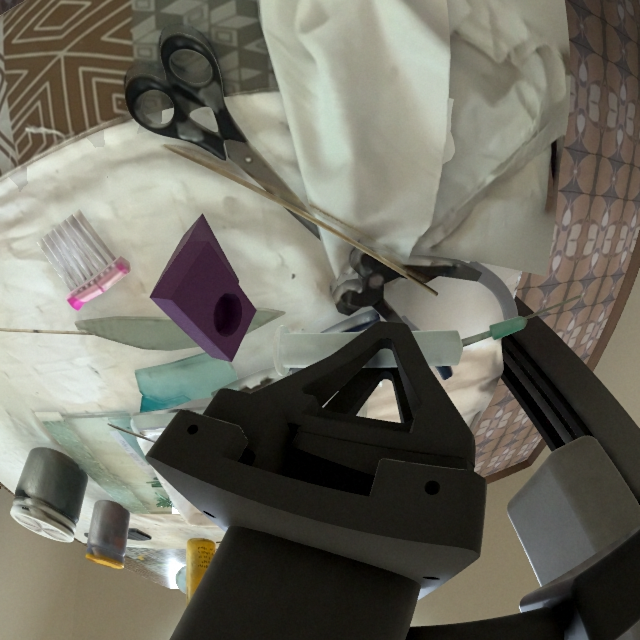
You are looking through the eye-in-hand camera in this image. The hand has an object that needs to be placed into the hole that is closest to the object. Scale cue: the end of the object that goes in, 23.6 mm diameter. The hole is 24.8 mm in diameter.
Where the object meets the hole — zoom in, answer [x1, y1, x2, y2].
[170, 130, 550, 510]
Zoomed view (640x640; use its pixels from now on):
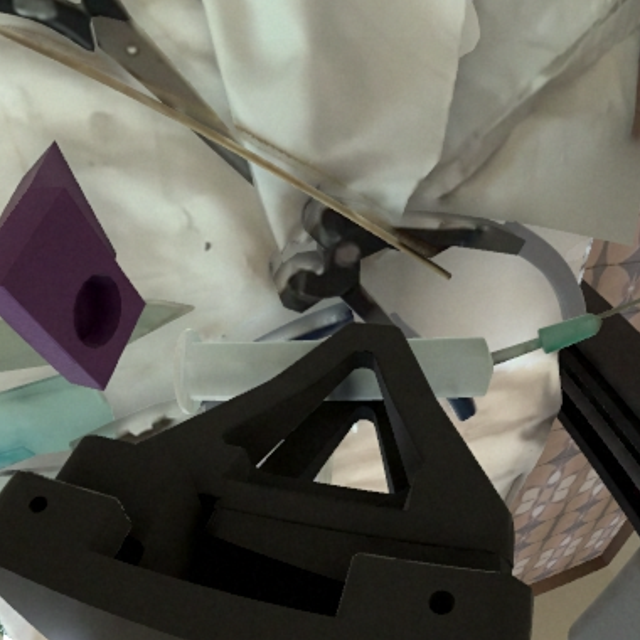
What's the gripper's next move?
Tilt the object's back end 9 degrees down in the image and 11 degrees closer to the camera, pivoting on its leading end. Move the object 13.7 mm up in the image and 8.2 mm farther from the camera. Then push it straight in.
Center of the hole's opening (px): (98, 311)
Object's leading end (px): (187, 371)
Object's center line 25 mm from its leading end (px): (275, 370)
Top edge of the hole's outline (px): (105, 273)
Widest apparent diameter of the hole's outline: 75 px
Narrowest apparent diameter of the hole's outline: 47 px
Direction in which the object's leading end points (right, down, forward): [-0.98, 0.03, 0.21]
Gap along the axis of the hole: 41.8 mm
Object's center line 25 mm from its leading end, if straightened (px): (270, 386)
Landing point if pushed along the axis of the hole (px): (76, 350)
